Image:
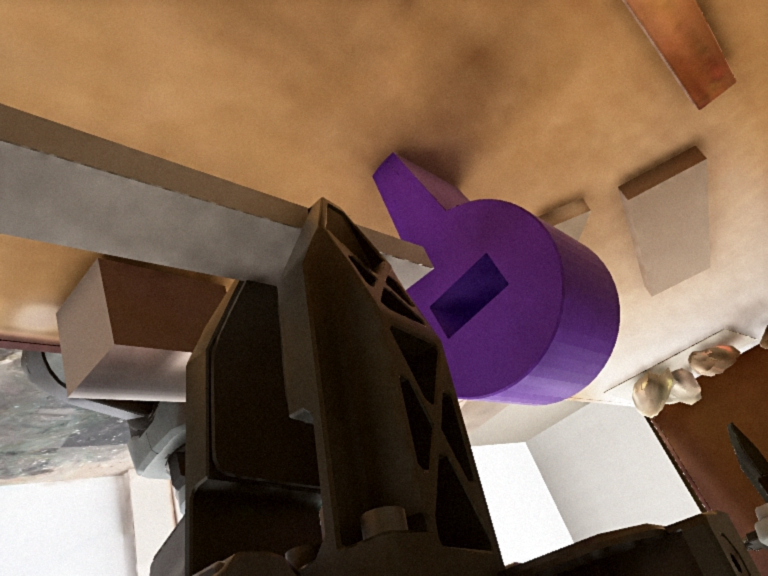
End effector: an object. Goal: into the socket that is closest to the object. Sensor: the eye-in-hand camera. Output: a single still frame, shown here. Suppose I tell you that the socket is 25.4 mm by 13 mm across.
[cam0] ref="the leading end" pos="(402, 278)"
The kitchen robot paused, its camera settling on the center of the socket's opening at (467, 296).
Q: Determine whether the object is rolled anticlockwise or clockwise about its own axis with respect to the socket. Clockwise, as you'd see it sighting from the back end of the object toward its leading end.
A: clockwise

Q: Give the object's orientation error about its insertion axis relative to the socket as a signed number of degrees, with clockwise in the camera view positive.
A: 6°

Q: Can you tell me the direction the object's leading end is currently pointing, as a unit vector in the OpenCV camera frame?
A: [0.61, 0.15, 0.77]

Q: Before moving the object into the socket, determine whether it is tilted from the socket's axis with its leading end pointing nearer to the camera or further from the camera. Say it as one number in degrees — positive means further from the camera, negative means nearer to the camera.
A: 4

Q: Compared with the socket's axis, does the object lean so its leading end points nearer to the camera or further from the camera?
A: further

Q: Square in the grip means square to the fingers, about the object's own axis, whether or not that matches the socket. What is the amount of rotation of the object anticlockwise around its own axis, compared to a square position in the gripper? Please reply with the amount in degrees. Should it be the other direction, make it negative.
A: 2

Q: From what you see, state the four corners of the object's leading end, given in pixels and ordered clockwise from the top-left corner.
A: (373, 286), (422, 246), (434, 268), (383, 308)

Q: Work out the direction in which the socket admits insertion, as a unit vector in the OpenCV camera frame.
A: [0.66, 0.19, 0.73]

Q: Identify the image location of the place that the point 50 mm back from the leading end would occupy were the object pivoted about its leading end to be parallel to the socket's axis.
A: (258, 231)

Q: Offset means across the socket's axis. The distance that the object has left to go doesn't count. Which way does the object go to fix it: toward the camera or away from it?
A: Toward the camera, 8.3 mm.

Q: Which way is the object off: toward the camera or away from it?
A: Away from the camera, 8.3 mm.

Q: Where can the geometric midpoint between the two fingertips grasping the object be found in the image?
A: (283, 238)

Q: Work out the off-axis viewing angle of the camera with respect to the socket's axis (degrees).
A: 35°

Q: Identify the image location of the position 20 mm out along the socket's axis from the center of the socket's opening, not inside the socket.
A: (426, 283)

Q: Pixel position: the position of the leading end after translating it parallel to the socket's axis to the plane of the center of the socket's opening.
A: (445, 291)

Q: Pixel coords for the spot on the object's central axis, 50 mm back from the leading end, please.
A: (266, 239)

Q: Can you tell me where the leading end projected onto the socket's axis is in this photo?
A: (425, 282)

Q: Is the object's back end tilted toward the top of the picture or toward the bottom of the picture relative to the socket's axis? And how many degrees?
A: down, 1°

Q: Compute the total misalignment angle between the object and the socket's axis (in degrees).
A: 4°
